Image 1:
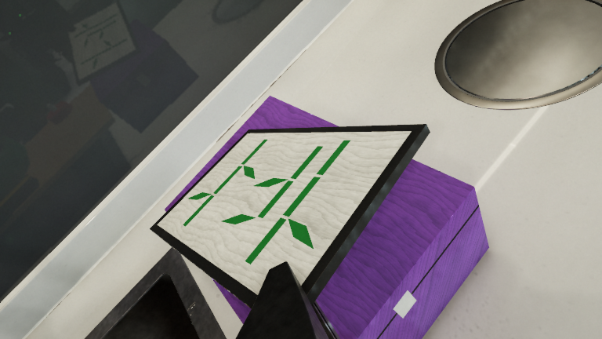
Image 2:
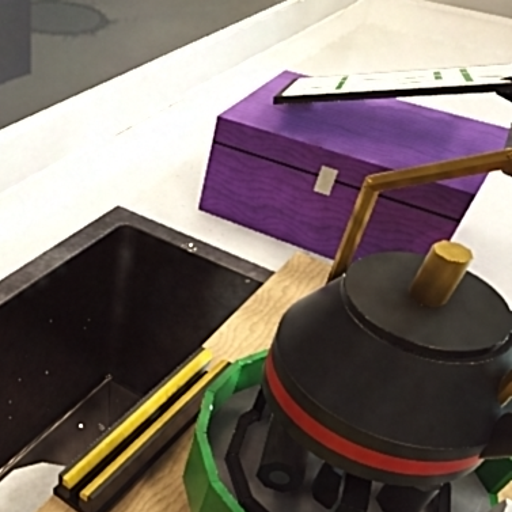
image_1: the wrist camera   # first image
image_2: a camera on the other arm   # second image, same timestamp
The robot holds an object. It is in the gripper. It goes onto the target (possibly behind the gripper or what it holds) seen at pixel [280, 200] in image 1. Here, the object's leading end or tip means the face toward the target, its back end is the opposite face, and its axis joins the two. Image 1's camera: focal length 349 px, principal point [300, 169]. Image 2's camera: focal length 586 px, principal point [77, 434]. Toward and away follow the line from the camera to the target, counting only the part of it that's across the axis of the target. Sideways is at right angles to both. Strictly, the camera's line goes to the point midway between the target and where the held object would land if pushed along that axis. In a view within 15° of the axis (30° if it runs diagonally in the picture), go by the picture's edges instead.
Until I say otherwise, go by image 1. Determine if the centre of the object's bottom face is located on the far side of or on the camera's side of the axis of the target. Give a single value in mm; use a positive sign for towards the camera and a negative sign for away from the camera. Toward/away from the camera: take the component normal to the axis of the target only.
17.0
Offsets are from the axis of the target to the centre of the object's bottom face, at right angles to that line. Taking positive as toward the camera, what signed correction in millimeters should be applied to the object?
-17.0 mm
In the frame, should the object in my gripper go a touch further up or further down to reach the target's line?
up
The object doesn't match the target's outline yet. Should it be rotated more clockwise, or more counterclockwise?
It should be rotated more clockwise.
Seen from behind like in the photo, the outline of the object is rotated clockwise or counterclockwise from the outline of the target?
counterclockwise
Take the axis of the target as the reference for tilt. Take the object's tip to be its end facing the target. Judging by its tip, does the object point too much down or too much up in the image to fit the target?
down
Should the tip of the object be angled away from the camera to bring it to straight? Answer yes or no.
yes
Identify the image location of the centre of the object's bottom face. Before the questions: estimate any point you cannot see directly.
[263, 193]
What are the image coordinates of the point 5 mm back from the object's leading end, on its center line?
[259, 188]
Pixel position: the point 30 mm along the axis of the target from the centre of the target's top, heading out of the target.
[259, 180]
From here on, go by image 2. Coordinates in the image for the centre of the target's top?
[366, 122]
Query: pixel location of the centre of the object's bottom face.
[400, 87]
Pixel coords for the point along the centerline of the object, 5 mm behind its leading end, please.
[401, 80]
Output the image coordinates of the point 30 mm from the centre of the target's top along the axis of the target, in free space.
[380, 86]
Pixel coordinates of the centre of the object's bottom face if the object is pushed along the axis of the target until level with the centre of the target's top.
[382, 129]
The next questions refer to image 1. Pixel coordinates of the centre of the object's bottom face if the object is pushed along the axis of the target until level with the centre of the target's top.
[288, 216]
